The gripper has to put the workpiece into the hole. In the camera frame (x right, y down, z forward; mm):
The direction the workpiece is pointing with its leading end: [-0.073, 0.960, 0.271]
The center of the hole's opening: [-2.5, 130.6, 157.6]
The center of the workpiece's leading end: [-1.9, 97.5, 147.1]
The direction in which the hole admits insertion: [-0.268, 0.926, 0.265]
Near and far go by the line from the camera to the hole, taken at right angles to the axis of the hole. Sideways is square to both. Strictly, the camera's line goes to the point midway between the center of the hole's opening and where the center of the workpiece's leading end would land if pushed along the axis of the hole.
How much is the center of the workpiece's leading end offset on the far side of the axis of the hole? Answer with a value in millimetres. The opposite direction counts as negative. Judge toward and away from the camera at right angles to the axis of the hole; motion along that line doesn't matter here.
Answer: -3.7
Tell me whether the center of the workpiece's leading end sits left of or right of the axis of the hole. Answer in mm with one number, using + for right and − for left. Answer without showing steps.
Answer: -8.0
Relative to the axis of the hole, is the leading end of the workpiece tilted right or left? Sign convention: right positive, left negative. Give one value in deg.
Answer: 11
